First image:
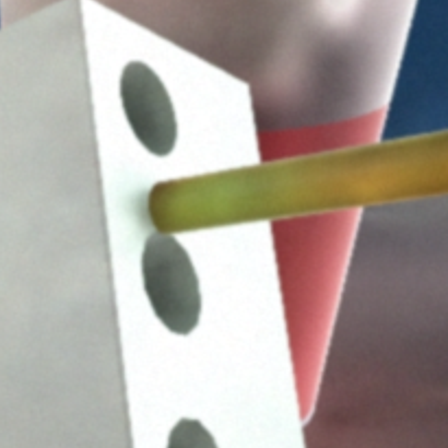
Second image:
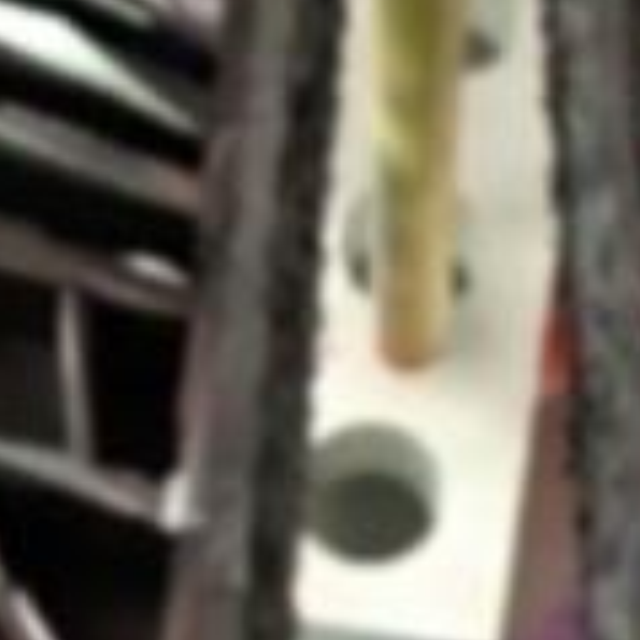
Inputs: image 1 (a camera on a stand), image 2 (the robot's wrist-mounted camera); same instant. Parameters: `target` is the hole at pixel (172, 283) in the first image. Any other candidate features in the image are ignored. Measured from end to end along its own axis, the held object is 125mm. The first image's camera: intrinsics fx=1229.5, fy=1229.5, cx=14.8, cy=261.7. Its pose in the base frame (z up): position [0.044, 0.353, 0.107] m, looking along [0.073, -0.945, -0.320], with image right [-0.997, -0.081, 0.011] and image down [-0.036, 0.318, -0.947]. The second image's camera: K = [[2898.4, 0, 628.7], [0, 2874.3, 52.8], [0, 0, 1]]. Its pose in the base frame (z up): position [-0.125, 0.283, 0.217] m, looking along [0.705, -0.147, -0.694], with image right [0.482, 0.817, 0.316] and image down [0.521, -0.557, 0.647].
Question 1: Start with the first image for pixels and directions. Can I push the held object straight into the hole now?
No. Swing the held object's back end 7° up in the image, pivoting on its leading end. Move the held object 8.1 mm down in the image. Then guide it straight in.
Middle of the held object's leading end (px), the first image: (162, 208)
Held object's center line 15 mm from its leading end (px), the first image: (289, 187)
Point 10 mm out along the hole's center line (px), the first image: (253, 260)
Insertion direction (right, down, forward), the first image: [-0.77, 0.25, 0.59]
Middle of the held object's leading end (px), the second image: (409, 340)
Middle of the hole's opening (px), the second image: (412, 243)
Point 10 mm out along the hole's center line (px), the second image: (416, 202)
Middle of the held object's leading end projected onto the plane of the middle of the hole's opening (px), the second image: (408, 342)
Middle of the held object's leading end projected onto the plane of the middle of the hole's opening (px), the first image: (157, 210)

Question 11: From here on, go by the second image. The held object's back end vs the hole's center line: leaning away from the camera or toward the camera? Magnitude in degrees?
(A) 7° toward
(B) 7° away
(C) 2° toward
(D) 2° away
B

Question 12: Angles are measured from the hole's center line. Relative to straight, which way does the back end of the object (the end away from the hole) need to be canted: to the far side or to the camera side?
Camera side
